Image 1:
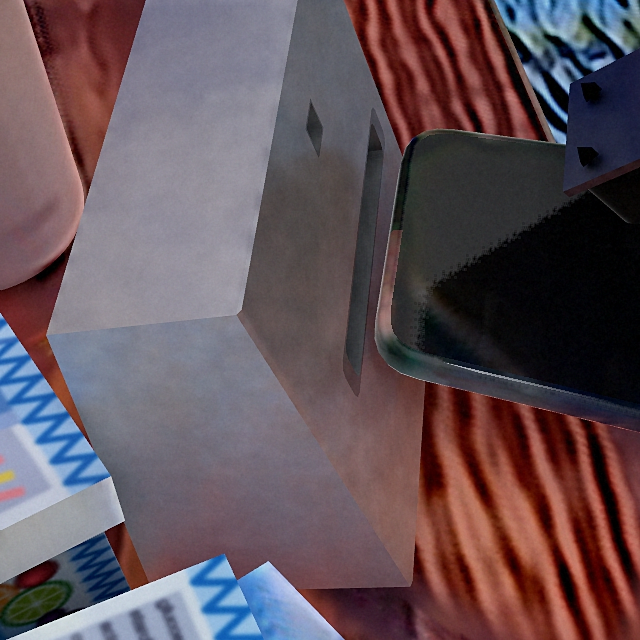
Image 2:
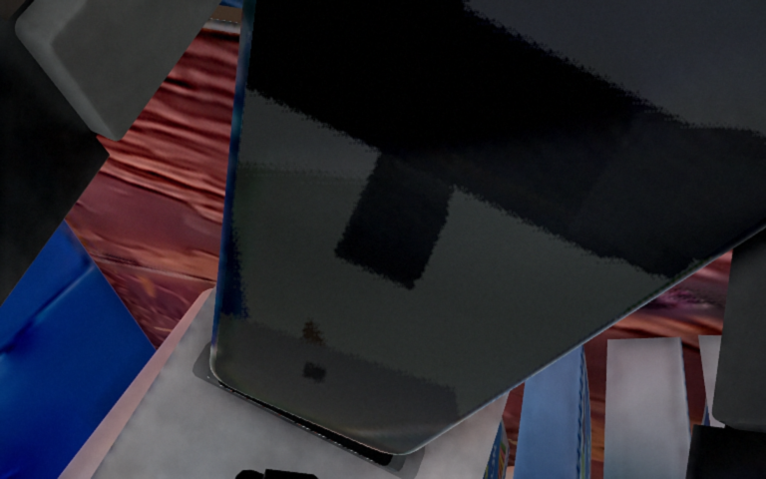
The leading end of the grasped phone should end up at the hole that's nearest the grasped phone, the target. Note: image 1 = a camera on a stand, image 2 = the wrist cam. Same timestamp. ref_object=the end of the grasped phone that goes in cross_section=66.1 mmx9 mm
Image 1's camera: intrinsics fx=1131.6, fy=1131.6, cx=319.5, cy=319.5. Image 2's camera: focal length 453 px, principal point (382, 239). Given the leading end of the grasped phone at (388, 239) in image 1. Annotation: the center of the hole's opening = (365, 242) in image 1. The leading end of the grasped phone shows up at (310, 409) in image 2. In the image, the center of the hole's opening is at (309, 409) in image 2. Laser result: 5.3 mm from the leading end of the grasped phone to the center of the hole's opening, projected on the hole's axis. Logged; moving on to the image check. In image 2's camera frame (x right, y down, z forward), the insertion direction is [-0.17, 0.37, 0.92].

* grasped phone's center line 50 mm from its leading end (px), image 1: (606, 278)
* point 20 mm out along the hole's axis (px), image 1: (452, 231)
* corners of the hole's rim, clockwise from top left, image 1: (371, 119), (383, 149), (359, 380), (344, 352)
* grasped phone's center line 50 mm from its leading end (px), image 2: (364, 324)
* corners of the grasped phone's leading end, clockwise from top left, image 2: (234, 361), (394, 430), (388, 457), (220, 386)
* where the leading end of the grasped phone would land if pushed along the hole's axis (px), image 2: (310, 409)
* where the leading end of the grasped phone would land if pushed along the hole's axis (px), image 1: (365, 242)
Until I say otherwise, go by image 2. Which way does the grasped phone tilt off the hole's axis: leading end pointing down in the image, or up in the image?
down
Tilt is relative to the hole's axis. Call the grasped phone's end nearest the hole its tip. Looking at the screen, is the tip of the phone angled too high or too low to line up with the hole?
Too low
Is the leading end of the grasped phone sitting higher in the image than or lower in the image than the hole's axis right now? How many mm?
lower, 0.1 mm
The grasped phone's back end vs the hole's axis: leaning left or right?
right
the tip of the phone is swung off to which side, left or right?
left
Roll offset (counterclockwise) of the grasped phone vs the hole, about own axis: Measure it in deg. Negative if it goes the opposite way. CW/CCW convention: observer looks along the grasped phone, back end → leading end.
4
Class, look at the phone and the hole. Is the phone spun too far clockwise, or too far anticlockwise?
anticlockwise
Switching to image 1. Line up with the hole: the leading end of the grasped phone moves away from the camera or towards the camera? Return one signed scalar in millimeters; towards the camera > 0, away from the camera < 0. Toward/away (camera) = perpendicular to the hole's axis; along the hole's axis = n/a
-0.1
